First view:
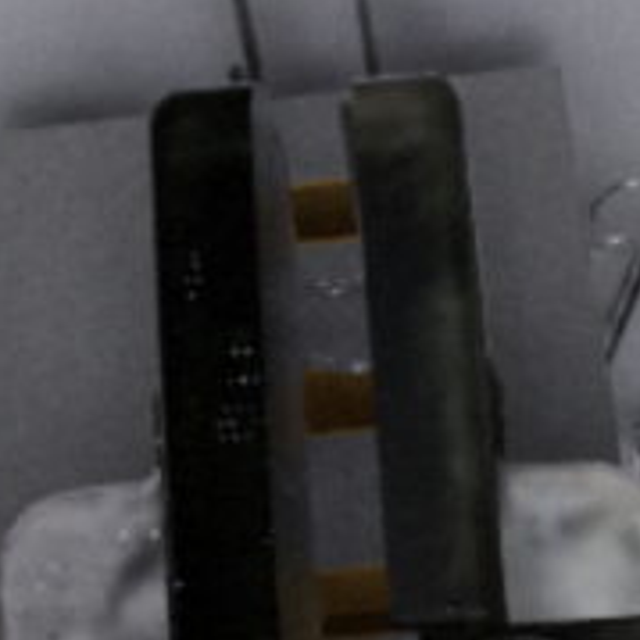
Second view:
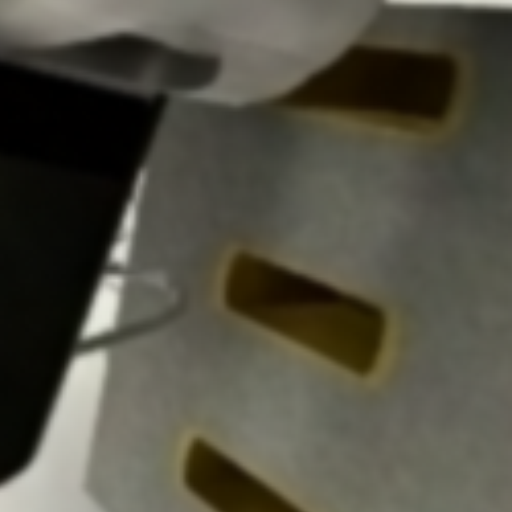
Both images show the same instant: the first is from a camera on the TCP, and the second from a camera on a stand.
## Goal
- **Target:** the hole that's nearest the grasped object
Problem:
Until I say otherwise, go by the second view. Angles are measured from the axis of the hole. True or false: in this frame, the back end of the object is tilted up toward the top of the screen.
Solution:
False
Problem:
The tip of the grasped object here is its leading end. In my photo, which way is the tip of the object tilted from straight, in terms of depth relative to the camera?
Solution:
Toward the camera
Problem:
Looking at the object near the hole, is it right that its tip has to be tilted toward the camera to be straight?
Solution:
No
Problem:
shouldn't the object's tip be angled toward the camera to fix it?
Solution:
no
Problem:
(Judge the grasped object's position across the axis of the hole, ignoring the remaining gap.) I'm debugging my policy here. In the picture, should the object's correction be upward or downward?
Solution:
Downward
